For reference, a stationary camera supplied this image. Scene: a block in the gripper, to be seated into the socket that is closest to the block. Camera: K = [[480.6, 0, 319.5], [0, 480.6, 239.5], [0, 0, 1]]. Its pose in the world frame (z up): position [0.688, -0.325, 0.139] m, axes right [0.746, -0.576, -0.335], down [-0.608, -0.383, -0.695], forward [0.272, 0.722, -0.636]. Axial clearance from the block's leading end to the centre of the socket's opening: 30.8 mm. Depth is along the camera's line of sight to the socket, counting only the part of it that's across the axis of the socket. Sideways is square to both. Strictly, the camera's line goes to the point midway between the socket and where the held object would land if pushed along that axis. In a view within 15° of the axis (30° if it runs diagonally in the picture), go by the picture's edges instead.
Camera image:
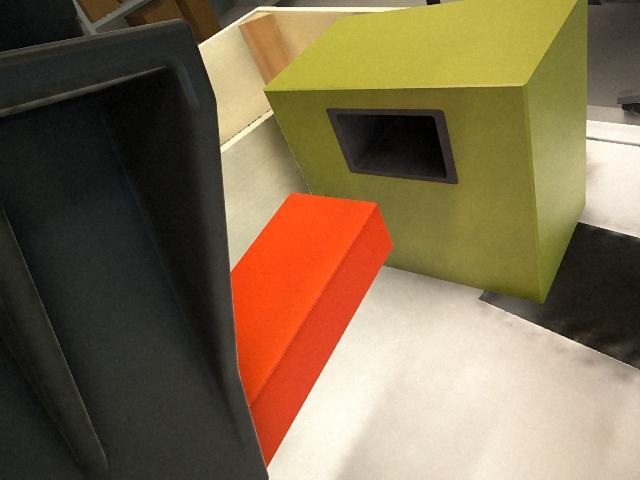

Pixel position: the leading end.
x=341, y=217

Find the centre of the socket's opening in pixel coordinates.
x=390, y=145

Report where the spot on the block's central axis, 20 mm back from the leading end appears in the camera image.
x=303, y=275

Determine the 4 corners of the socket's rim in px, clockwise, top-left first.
x=335, y=113, x=434, y=115, x=448, y=178, x=355, y=168

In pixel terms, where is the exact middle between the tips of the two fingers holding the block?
x=196, y=478

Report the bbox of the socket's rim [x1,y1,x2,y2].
[335, 113, 448, 178]

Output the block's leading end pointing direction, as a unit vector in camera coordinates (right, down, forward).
[0.49, -0.73, 0.47]

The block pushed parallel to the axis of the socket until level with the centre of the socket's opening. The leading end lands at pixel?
x=395, y=147

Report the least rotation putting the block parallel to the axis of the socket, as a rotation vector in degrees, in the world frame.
[-1, 2, -2]

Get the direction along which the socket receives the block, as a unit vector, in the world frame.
[0.95, 0.30, 0.00]

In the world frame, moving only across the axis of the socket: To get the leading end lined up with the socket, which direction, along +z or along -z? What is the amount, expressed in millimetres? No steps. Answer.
1 mm +z

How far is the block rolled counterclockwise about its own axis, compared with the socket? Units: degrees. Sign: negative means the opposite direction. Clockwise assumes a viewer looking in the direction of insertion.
0

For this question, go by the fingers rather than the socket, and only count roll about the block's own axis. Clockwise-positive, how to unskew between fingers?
-7°

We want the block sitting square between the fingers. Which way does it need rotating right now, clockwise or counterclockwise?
It needs rotating counterclockwise, by 7°.

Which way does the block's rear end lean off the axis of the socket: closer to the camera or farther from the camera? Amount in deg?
0°

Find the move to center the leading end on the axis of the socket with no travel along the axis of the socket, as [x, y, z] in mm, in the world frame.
[-0.5, 1.4, 0.7]

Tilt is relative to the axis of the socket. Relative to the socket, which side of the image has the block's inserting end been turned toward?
Left
